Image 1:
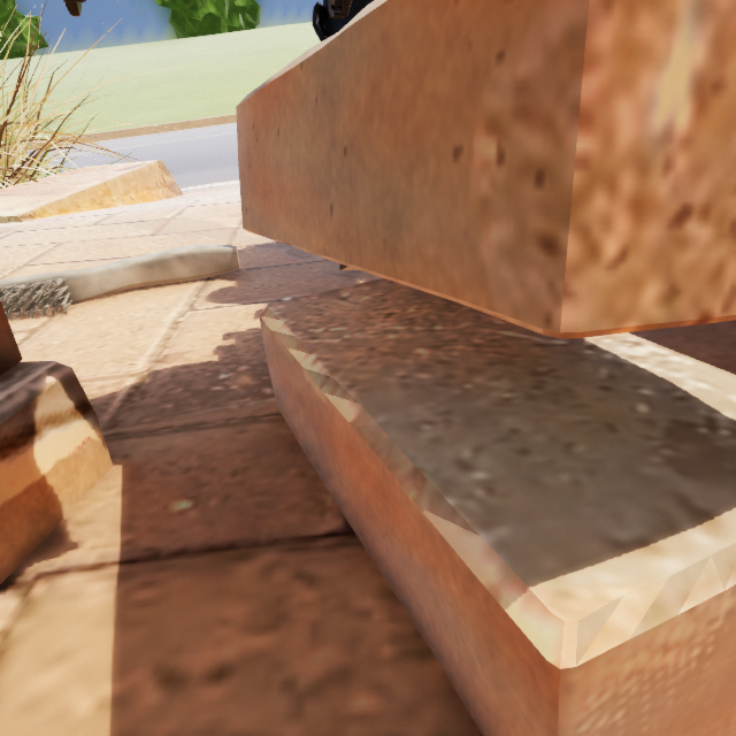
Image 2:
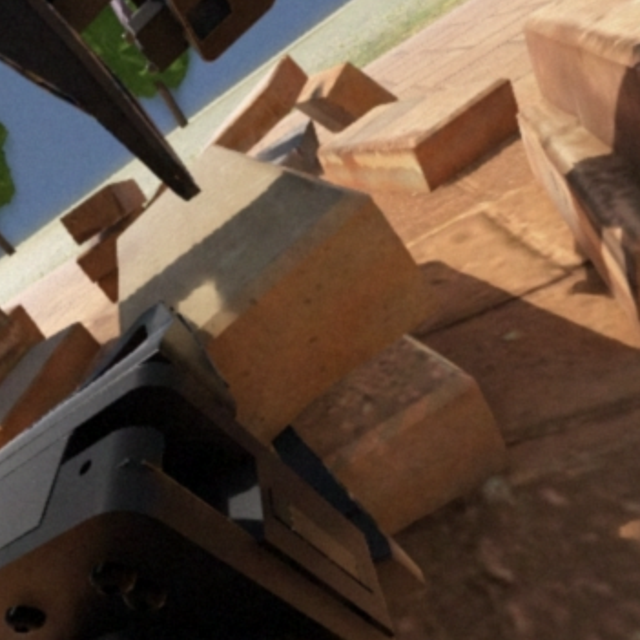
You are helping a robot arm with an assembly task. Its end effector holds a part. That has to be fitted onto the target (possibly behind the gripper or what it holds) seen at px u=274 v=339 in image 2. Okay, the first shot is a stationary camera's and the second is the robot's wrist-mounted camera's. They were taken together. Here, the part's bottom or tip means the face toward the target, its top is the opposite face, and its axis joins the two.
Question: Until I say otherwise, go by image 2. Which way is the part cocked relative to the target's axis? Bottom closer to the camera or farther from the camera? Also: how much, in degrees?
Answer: farther, 5.3°
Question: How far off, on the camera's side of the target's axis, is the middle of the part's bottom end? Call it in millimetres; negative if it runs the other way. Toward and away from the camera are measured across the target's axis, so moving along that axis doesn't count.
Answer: -1
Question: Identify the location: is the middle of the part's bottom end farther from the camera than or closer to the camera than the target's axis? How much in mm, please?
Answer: farther, 1 mm
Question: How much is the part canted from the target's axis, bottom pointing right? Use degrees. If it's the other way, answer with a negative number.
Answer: +8.4
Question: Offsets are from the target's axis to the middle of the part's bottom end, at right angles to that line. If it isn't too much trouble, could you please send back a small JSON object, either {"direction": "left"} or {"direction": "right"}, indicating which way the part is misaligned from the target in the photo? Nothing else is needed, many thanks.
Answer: {"direction": "right"}
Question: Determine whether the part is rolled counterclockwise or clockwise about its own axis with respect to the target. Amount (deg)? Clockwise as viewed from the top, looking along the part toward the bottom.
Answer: clockwise, 0.8°
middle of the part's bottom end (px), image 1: [474, 246]
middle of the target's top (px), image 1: [478, 352]
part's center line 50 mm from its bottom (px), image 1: [482, 54]
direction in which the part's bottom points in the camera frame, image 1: [0.01, 0.96, 0.29]
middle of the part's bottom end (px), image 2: [245, 292]
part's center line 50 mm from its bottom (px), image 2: [182, 225]
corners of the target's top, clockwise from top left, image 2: [189, 323], [288, 255], [465, 374], [247, 511]
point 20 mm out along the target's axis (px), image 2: [257, 312]
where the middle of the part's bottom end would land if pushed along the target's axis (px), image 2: [275, 338]
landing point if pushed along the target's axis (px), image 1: [478, 353]
